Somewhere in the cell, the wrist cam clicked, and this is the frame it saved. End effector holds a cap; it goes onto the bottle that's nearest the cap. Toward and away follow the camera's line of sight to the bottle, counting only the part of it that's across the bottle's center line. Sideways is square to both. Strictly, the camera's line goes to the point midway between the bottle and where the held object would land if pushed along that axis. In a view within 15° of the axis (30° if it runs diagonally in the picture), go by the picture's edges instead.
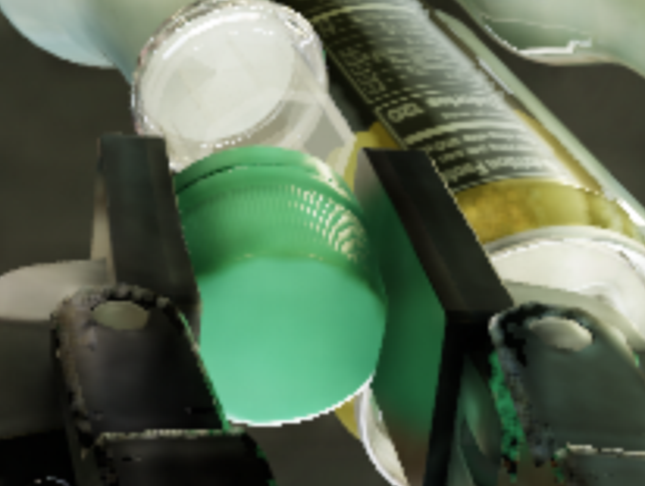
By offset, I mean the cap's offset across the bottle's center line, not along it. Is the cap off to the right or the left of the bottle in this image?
The left
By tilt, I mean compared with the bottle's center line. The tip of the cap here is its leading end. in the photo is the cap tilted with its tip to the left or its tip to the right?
right
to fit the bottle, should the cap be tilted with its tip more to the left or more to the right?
left
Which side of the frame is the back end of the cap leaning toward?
Left
